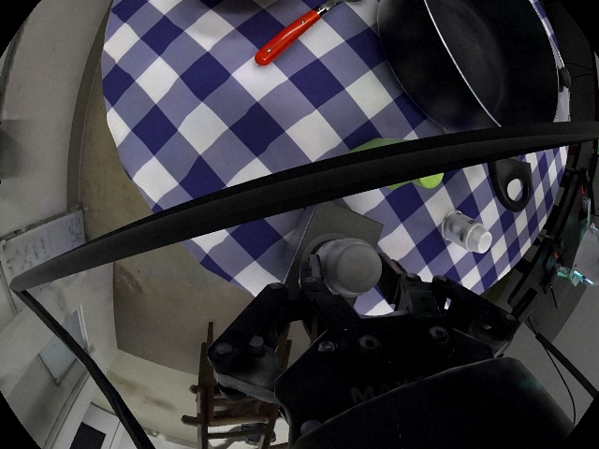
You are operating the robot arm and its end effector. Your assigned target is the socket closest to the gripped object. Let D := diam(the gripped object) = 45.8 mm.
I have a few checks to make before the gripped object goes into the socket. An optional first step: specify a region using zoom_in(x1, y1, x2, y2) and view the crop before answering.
zoom_in(280, 190, 400, 310)
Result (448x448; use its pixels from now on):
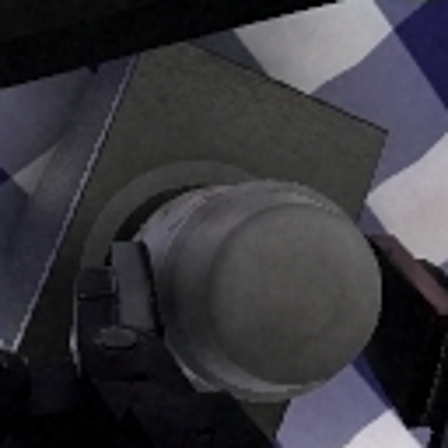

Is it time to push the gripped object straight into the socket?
Not yet. Tilt the gripped object's back end 5° right, pivoting on its leading end. Shift the gripped object 2 mm left and 1 mm up in the image. Then push it straight in.
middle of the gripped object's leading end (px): (221, 285)
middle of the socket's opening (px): (199, 280)
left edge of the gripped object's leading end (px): (122, 286)
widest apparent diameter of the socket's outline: 194 px
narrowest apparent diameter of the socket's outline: 186 px
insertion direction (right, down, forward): [-0.10, 0.13, 0.99]
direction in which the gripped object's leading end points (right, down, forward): [0.00, 0.15, 0.99]
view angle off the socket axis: 14°
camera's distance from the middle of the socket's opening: 21.7 cm

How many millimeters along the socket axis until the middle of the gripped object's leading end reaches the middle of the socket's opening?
Can't tell exactly when looking along the axis: about 5 to 27 mm. A side view would settle it.
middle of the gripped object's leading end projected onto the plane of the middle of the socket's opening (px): (207, 283)
